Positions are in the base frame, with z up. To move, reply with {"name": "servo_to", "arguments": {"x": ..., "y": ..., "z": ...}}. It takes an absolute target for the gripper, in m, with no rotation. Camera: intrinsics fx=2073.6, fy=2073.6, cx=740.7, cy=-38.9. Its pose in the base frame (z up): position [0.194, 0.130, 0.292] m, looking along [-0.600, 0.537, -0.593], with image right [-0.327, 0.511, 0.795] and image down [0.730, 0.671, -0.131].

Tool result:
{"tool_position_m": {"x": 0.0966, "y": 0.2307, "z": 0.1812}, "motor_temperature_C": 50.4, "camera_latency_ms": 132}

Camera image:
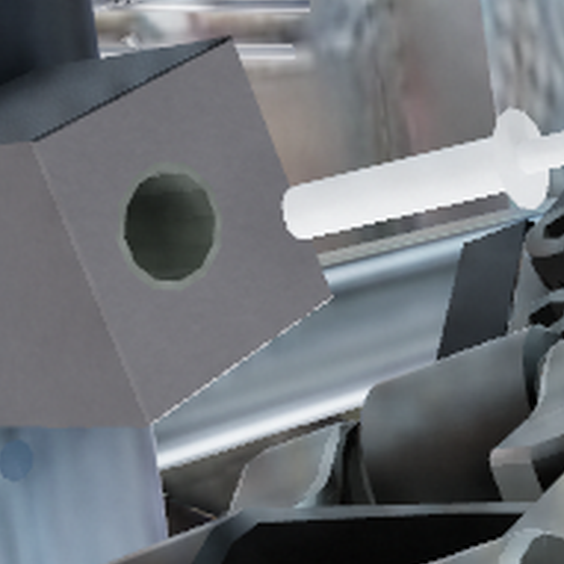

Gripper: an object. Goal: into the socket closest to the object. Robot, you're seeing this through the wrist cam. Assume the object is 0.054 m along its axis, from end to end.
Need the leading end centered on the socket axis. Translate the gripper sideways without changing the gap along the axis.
{"name": "servo_to", "arguments": {"x": 0.0940, "y": 0.2340, "z": 0.1812}}
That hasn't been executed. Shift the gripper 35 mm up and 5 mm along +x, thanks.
{"name": "servo_to", "arguments": {"x": 0.1016, "y": 0.2307, "z": 0.2162}}
